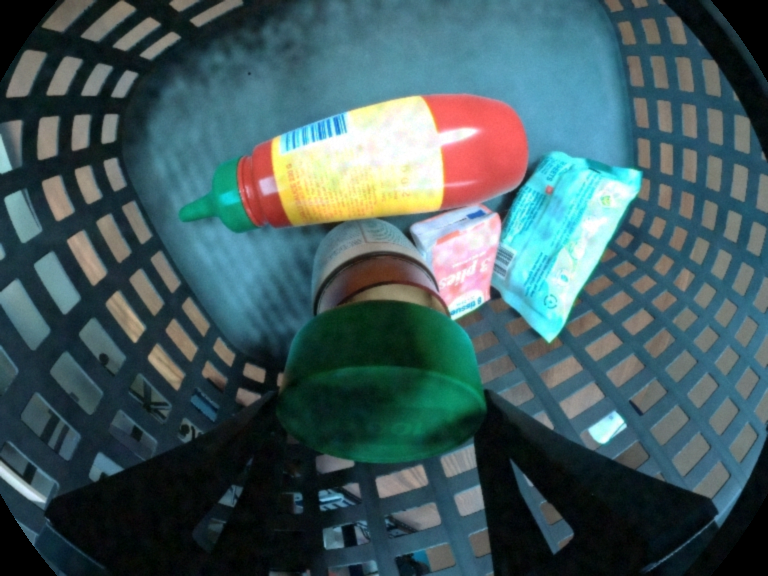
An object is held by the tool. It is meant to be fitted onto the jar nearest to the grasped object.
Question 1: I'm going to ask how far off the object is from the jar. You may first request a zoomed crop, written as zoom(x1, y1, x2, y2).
zoom(170, 180, 490, 500)
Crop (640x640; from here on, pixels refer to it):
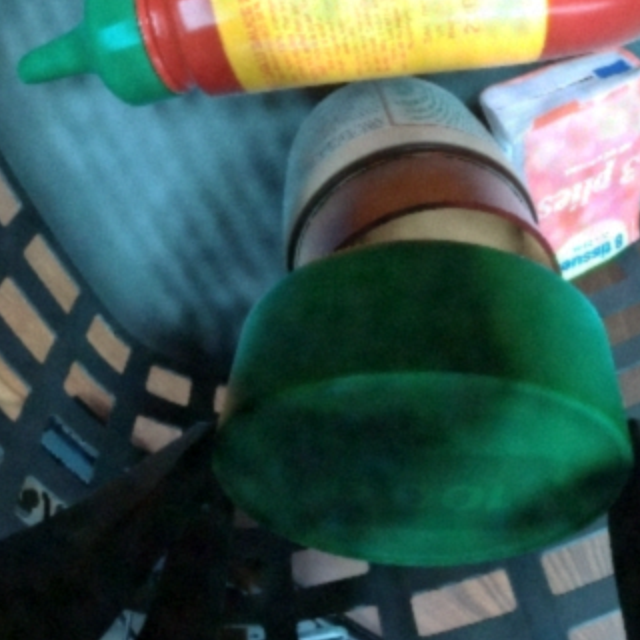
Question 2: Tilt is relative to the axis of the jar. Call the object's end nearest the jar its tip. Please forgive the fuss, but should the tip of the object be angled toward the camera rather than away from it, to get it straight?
No
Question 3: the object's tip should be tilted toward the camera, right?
no
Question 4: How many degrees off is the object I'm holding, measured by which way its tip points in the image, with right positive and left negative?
13°
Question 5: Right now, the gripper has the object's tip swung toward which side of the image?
Right
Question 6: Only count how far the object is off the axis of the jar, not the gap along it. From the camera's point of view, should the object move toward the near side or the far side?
Toward the far side.
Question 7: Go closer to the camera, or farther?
Farther.
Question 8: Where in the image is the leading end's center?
(423, 381)
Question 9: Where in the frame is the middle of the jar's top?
(436, 320)
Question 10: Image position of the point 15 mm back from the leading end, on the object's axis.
(422, 451)
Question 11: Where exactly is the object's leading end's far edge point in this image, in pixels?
(456, 467)
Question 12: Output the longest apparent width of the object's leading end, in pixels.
369
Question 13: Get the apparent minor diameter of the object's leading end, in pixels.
230
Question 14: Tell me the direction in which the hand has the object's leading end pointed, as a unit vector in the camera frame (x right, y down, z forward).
[0.01, -0.60, 0.80]
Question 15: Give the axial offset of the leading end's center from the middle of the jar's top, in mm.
23
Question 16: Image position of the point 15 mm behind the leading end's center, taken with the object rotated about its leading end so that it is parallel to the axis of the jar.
(441, 443)
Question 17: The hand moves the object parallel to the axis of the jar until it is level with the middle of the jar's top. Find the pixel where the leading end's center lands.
(403, 305)
